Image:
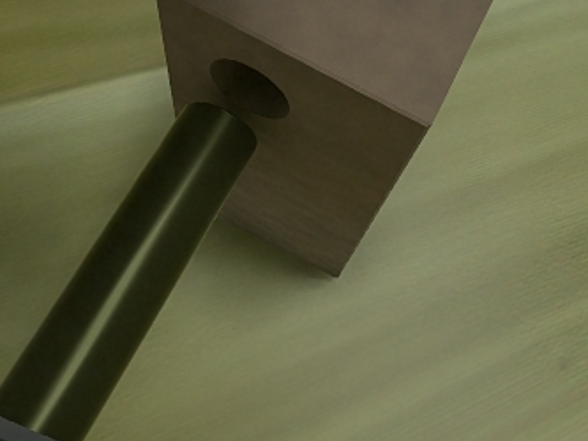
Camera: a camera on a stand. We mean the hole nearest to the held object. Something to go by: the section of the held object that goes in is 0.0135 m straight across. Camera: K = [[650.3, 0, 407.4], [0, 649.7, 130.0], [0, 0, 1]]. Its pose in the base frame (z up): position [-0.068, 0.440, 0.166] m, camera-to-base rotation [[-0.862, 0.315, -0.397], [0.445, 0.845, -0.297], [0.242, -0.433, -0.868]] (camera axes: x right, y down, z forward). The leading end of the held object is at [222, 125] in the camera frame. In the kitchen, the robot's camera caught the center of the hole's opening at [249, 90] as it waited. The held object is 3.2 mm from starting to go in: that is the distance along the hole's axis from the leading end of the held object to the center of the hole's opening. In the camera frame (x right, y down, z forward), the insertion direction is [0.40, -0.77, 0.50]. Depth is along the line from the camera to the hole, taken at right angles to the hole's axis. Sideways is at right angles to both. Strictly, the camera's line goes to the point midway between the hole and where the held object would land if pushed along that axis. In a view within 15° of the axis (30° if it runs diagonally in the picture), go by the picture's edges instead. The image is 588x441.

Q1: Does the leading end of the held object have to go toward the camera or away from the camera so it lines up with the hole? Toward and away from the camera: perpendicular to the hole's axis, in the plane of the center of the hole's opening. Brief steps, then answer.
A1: Leading end at [222, 125], hole at [249, 90]
Gap along the axis ≈ 3.2 mm
Pushed straight in, it lands at [232, 110]
Its miss has a component of 26.5 px away from the camera
Scale that way ≈ 2.54 px/mm
Offset = 26.5 / 2.54 = 10.4 mm
Answer: toward
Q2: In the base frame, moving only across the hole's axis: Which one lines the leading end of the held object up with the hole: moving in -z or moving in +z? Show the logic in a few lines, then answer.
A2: Move right ≈ 0.3 mm, along [-0.60, 0.76, -0.25]
Move away from the camera ≈ -10.4 mm, along [0.16, -0.19, -0.97]
z: 0.3 × -0.25 + -10.4 × -0.97 = 10.0 mm
Answer: +z
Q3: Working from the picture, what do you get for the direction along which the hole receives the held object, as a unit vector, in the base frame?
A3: [-0.78, -0.62, 0.00]
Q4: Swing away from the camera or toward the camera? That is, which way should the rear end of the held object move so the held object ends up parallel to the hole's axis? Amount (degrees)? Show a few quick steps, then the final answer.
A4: If it were straight, the held object would be seen about 68° from end-on
It's seen about 63° from end-on
Its rear end leans 68 - 63 = 5° toward the camera, so its leading end points away from the camera
Answer: away, 5°
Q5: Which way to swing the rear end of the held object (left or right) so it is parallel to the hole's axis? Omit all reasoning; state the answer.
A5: left
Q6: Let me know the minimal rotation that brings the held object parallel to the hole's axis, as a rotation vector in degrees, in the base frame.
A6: [-2, 3, -4]
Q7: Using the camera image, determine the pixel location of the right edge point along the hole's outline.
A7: [287, 115]
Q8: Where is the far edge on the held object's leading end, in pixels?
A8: [212, 139]
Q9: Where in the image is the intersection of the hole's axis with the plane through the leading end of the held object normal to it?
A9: [238, 105]
